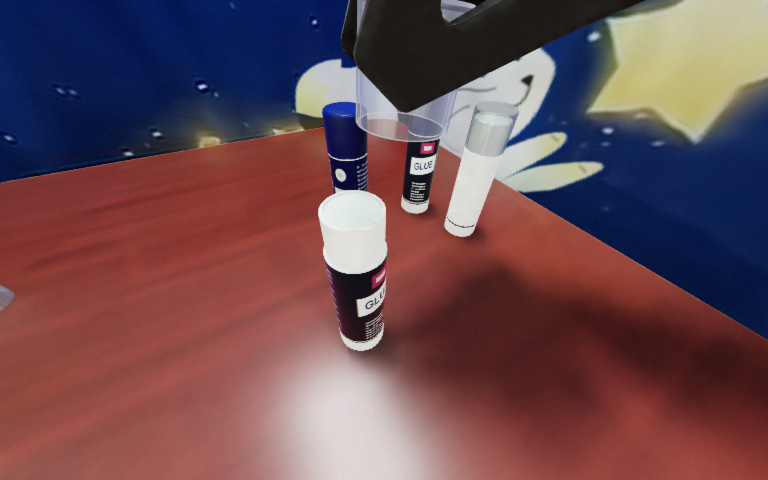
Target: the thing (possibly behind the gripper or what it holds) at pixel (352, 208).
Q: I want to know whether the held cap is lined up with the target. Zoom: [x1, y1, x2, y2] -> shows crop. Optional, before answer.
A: [270, 50, 500, 280]
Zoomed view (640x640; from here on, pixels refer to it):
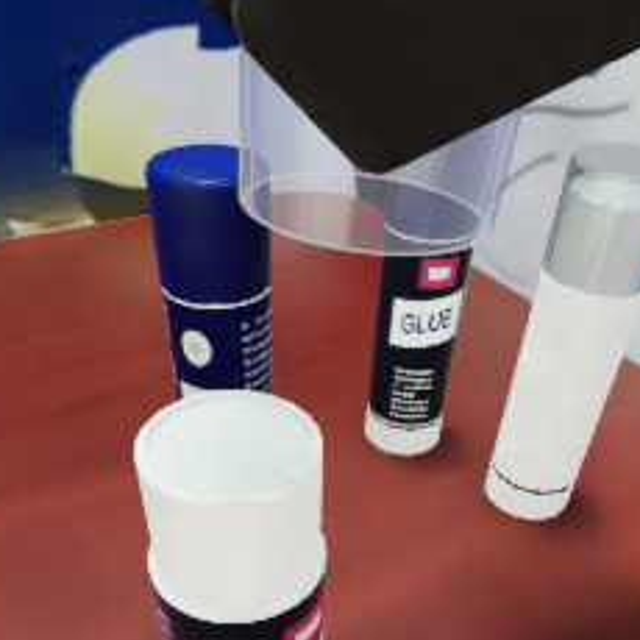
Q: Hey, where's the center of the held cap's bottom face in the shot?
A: x=365, y=208
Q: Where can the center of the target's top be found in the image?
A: x=229, y=440
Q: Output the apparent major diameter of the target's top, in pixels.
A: 190 px
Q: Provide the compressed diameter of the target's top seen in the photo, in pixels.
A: 114 px
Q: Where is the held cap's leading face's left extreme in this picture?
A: x=238, y=197
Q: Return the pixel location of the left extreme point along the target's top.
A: x=134, y=440
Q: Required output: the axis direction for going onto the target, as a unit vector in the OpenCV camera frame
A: [-0.03, 0.71, 0.70]
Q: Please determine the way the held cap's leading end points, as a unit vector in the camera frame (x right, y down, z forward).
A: [-0.09, 0.74, 0.66]
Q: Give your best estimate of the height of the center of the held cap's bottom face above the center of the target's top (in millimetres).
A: 25 mm
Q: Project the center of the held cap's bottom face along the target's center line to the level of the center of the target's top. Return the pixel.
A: x=350, y=419
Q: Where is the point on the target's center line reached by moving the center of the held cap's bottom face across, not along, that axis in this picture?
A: x=212, y=223
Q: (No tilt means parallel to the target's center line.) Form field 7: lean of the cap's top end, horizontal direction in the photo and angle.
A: Right, 4°
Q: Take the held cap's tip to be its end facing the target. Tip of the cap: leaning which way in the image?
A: Left
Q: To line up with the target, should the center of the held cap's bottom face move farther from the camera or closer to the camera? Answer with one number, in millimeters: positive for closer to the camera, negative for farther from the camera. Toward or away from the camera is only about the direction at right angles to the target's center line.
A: +4
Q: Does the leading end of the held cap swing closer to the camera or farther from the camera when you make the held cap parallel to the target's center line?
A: Farther
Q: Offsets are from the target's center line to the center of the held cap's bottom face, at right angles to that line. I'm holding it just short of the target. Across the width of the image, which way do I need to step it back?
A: To the left.
